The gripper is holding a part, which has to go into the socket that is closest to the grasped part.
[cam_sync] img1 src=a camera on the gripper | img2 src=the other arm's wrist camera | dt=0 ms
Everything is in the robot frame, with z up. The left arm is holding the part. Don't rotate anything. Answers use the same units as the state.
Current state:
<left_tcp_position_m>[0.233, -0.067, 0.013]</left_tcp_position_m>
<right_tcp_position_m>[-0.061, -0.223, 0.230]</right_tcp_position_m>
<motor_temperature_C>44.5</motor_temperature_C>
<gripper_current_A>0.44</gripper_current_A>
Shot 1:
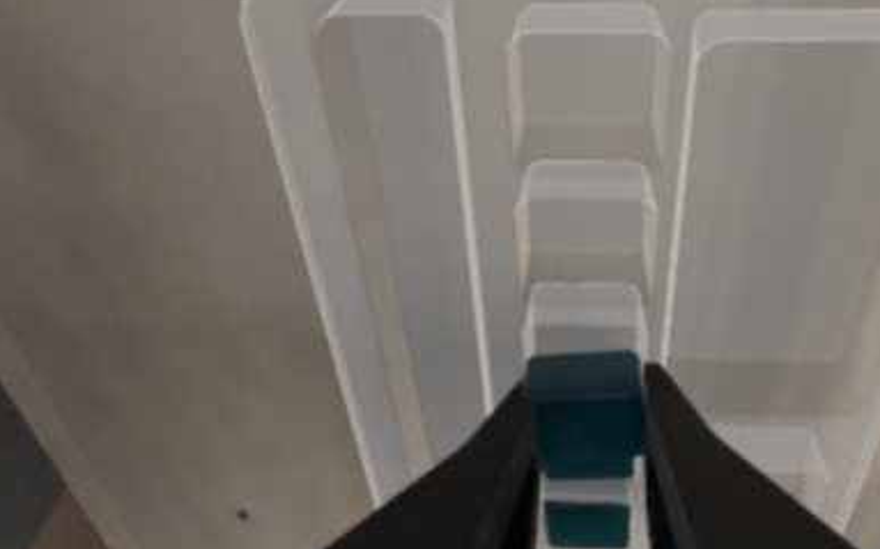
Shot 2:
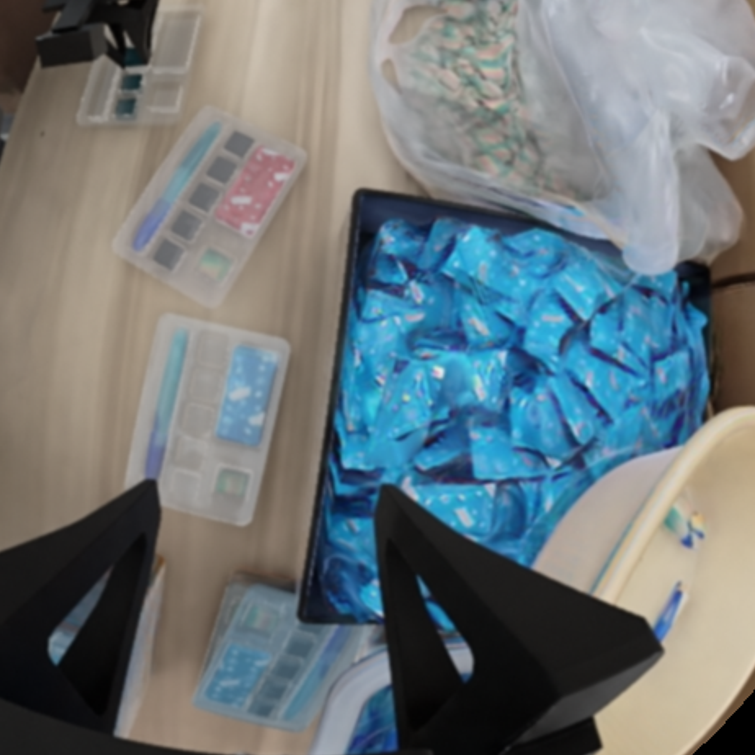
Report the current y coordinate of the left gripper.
-0.067 m
